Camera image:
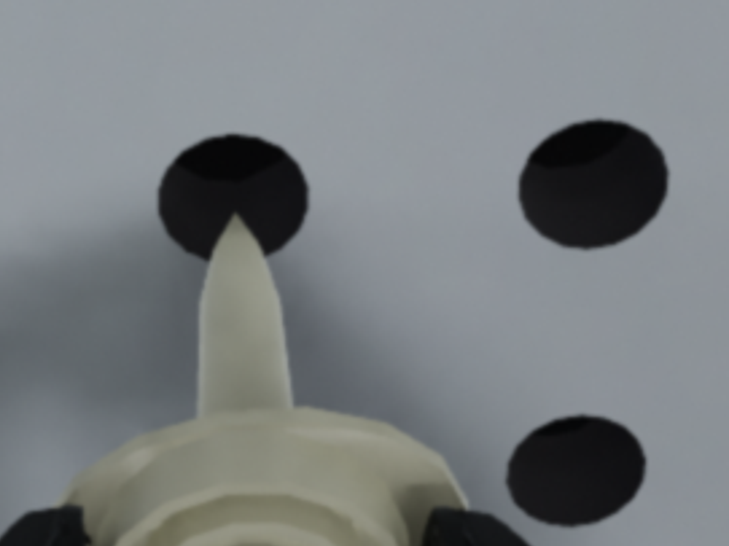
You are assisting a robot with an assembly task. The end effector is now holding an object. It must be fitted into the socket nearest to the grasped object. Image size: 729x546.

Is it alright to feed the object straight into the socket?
Yes. It's lined up and straight, so slide it straight in.

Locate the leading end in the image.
(235, 212)

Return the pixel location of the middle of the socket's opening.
(233, 200)

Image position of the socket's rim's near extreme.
(228, 133)

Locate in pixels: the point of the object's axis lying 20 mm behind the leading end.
(244, 395)

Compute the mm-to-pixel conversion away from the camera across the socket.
12.7

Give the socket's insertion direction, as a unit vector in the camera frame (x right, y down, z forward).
[-0.04, -0.49, 0.87]

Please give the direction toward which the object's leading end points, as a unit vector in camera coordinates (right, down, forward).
[-0.03, -0.51, 0.86]

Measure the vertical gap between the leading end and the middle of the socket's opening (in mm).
1.2 mm

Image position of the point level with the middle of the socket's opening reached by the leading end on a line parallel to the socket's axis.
(234, 203)
